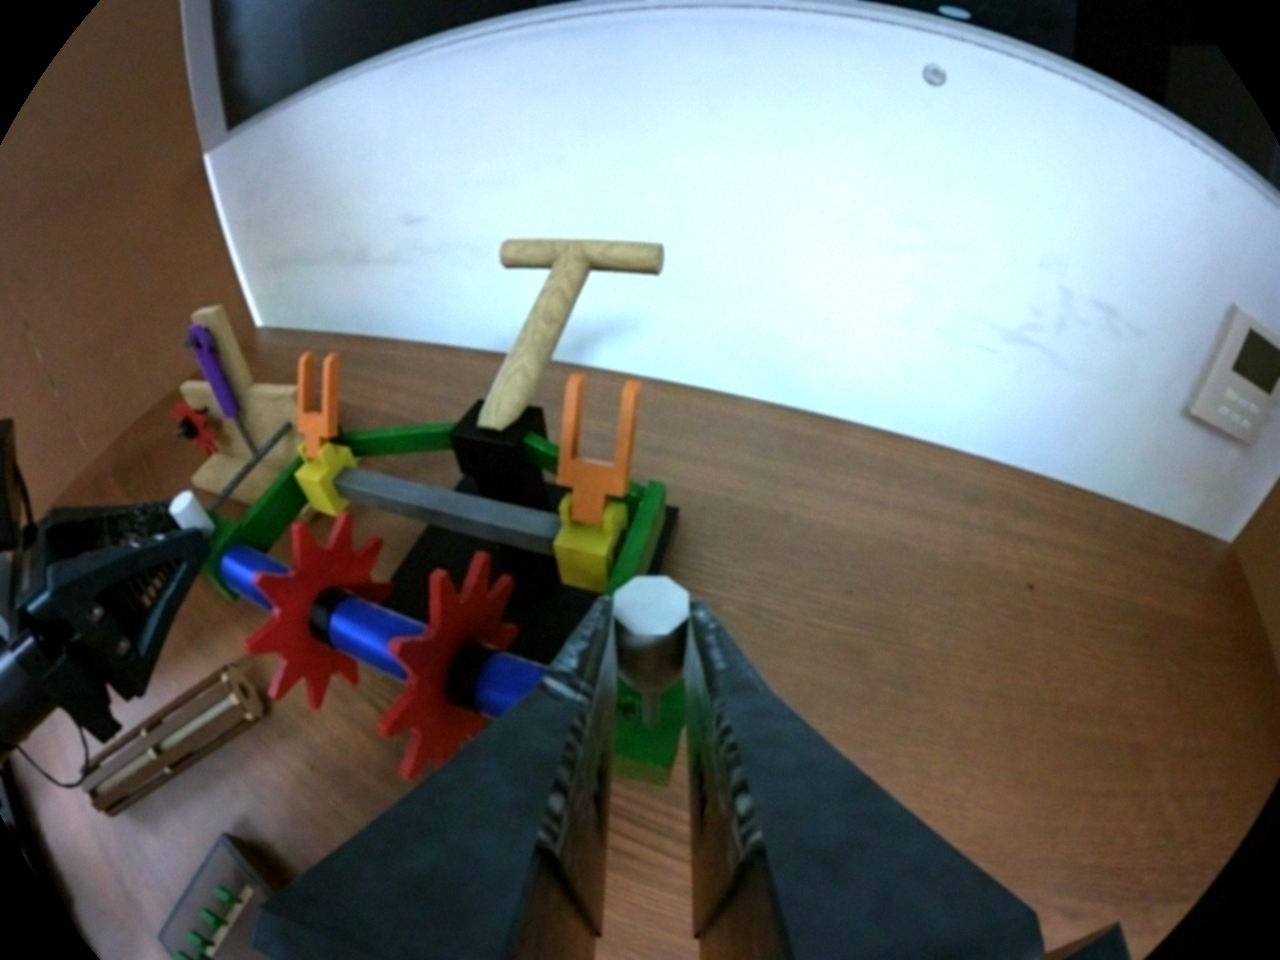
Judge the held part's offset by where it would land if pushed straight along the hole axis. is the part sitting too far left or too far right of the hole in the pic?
too far right
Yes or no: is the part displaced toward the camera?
Yes
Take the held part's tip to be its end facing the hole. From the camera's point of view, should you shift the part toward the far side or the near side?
The far side
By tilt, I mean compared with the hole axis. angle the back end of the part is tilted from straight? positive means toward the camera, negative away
-6°
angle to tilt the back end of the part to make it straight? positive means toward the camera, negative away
+6°
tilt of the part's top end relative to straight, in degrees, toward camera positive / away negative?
-6°
